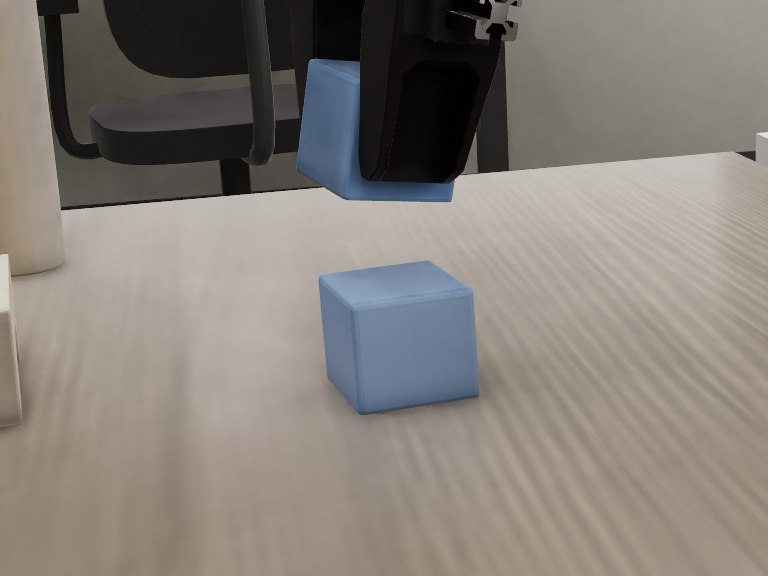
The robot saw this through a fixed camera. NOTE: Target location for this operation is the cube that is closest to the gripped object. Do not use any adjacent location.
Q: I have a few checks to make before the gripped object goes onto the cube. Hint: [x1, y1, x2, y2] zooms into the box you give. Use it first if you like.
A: [170, 20, 480, 330]
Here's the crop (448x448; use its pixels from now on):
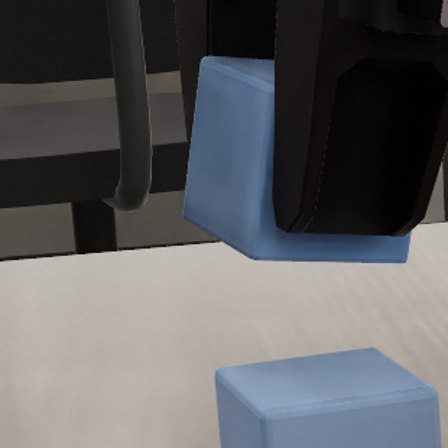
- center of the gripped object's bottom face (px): [292, 240]
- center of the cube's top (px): [322, 376]
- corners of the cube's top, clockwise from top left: [211, 366], [378, 344], [439, 386], [260, 411]
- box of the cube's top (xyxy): [211, 344, 439, 411]
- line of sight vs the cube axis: 75°
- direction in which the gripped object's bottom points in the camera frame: [-0.13, 0.95, 0.27]
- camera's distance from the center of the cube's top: 33.0 cm
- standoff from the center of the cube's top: 19 mm
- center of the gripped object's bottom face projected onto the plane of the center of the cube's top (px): [299, 353]
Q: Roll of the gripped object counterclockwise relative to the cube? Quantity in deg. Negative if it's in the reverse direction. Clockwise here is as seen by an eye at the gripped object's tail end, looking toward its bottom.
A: 9
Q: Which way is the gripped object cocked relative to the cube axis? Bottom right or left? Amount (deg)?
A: left, 11°
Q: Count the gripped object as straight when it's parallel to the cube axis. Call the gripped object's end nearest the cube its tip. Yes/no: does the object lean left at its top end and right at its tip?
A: no
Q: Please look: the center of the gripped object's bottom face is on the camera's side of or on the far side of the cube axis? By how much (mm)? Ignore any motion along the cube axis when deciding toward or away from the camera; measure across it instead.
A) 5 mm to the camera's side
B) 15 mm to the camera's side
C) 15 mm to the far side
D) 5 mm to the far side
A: C
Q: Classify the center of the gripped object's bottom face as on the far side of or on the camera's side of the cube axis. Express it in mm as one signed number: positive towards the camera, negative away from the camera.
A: -15
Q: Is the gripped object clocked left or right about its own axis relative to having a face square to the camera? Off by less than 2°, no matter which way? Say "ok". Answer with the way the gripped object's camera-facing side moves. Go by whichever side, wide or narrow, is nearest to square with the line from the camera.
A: right
